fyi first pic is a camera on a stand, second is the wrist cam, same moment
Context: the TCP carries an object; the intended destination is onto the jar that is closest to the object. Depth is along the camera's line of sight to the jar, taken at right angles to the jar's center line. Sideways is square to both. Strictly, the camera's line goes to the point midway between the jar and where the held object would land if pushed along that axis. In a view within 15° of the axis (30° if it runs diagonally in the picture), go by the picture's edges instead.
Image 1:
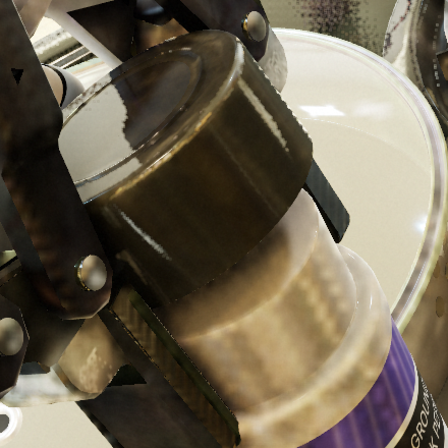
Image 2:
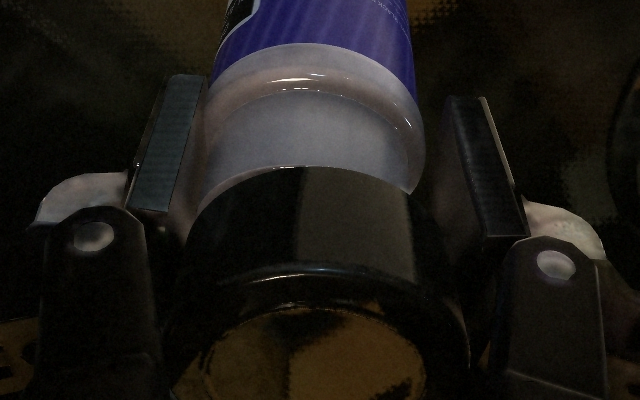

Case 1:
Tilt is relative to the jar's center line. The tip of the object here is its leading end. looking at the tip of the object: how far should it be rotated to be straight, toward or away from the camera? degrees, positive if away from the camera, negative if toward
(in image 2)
-12°

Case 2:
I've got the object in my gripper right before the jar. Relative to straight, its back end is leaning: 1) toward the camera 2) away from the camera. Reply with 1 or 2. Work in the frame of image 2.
1

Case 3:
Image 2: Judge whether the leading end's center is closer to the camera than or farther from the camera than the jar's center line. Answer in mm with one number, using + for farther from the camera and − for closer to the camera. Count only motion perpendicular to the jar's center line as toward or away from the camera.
0

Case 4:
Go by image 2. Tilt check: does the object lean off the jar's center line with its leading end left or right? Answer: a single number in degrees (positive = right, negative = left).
-1
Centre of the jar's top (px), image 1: (208, 253)
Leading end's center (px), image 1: (197, 214)
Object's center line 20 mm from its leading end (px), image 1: (123, 122)
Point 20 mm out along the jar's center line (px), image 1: (155, 161)
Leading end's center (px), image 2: (316, 272)
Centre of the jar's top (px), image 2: (303, 241)
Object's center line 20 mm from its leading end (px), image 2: (314, 374)
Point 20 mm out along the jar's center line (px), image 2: (296, 347)
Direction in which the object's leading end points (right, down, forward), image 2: [0.01, -0.62, 0.78]
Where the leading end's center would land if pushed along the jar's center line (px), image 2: (318, 241)
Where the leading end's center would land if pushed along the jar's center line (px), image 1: (213, 242)

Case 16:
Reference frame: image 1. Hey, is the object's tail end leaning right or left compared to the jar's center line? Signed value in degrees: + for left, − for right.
8
